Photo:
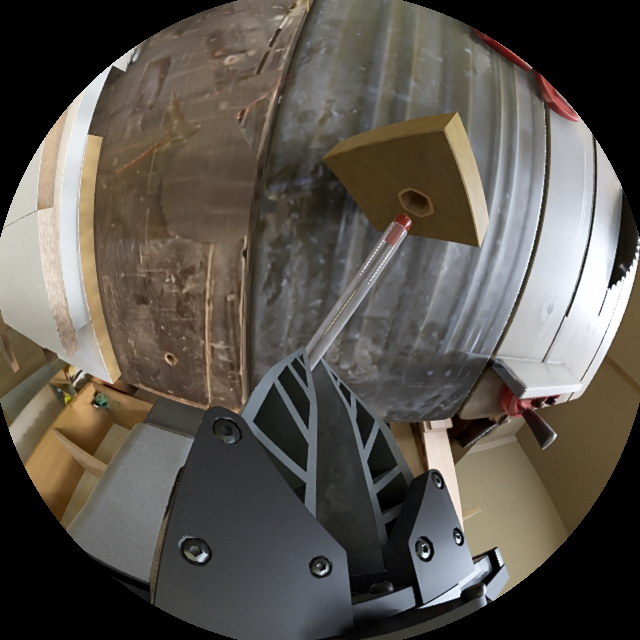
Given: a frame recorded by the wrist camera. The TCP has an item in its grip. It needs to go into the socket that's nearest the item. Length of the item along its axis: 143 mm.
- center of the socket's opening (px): (415, 202)
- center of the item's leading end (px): (406, 217)
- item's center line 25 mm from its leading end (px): (373, 265)
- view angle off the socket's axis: 49 degrees
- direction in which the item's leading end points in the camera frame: [0.56, -0.81, -0.16]
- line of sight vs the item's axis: 66 degrees
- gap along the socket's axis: 7.7 mm
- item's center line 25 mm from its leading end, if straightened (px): (376, 262)
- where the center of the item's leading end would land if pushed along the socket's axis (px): (413, 205)

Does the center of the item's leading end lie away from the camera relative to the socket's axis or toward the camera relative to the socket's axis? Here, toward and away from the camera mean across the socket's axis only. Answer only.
away

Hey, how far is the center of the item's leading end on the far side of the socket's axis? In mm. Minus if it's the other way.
2.3

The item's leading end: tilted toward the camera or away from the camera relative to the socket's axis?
toward

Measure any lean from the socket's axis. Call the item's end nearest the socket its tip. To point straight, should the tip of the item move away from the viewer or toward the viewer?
away

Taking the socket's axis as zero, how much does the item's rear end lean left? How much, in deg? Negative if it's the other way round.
0

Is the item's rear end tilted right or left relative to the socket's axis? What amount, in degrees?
0 degrees
